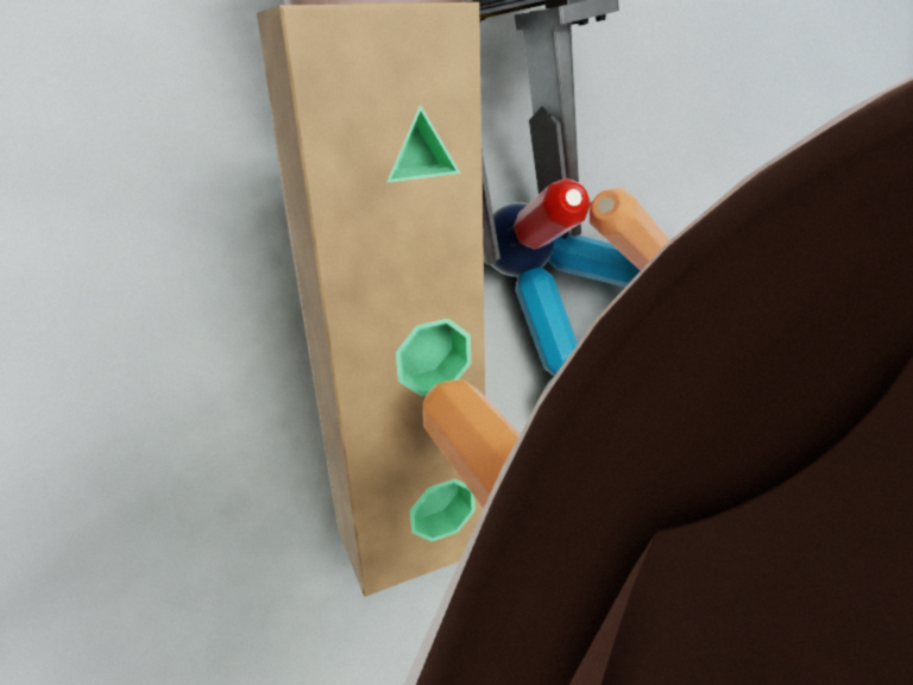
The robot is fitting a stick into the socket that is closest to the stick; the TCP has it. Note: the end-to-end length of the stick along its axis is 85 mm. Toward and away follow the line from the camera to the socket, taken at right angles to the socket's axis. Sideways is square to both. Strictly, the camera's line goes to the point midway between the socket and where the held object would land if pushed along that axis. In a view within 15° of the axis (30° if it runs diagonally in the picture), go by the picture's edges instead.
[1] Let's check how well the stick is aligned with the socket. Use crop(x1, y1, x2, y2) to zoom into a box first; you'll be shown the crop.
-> crop(310, 260, 530, 480)
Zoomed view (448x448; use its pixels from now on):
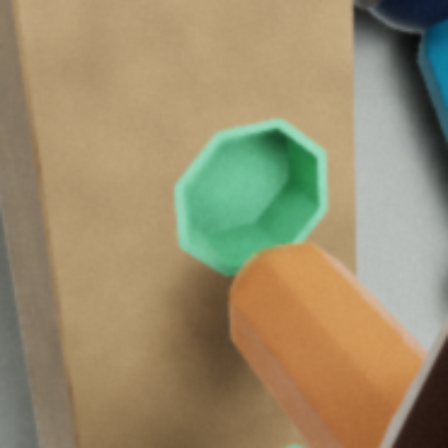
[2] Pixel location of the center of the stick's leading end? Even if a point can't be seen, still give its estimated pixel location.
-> (270, 280)
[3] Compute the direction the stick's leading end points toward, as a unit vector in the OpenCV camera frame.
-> [-0.42, -0.40, 0.82]
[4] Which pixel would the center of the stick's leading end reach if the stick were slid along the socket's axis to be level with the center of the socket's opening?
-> (230, 233)
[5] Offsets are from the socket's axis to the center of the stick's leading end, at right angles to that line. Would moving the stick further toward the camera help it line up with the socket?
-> Yes
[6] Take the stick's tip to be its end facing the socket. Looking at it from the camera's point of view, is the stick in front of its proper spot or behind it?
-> behind
